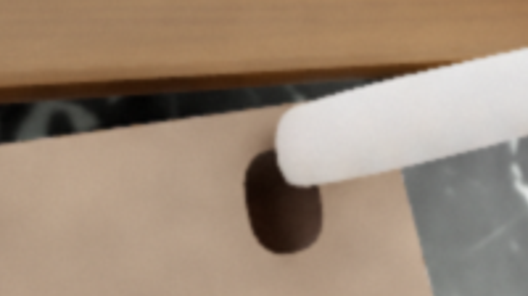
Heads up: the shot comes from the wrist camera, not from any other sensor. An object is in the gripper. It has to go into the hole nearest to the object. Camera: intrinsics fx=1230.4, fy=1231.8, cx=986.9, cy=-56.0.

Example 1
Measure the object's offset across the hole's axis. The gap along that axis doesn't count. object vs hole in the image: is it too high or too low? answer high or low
high

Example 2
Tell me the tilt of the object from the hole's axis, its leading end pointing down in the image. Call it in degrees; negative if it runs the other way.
-4

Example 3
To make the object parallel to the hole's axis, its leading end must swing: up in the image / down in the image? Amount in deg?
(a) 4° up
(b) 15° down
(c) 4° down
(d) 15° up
c

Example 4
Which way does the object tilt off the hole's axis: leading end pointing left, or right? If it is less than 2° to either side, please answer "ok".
Left

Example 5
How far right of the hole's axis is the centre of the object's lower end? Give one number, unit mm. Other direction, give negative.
-3

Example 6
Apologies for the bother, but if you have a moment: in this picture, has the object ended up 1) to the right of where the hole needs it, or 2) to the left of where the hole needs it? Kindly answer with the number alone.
2

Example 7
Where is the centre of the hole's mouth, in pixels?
(284, 200)

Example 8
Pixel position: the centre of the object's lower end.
(283, 150)

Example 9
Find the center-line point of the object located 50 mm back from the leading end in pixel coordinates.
(489, 100)

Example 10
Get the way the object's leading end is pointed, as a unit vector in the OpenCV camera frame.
[-0.87, 0.22, 0.45]

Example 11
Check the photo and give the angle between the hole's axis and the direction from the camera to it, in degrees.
25°

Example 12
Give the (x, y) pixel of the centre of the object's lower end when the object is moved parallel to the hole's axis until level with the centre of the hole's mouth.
(279, 153)
